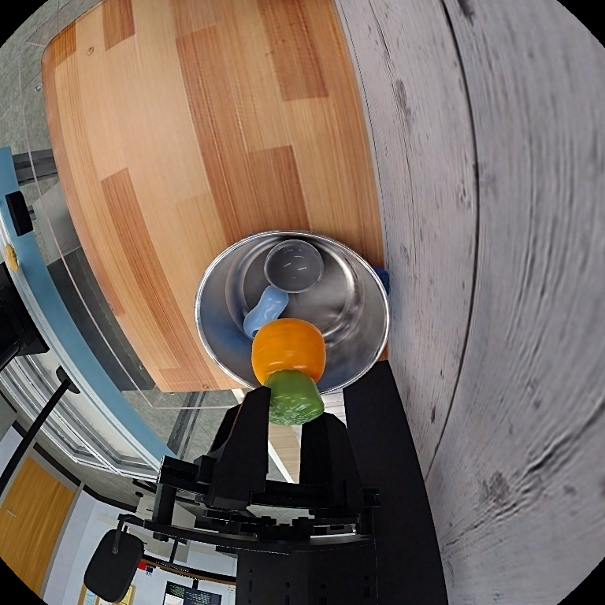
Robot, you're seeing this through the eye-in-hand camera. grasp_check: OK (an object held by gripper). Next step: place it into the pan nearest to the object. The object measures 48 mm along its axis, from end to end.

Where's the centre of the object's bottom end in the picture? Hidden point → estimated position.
(288, 338)
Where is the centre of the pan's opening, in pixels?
(290, 330)
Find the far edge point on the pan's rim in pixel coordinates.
(283, 394)
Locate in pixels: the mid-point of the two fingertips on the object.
(287, 405)
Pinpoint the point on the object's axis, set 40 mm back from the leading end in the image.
(288, 403)
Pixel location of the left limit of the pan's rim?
(197, 320)
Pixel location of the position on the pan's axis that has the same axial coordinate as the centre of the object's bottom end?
(289, 336)
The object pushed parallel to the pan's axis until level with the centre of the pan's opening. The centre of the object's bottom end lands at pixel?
(289, 331)
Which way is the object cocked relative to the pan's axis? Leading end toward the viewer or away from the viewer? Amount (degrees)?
toward, 13.1 degrees
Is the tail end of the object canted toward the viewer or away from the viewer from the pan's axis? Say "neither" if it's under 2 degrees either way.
away
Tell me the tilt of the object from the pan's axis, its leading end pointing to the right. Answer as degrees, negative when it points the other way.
-4.2
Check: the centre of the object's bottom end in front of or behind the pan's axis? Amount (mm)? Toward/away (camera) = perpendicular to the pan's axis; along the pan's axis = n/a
behind, 0.9 mm
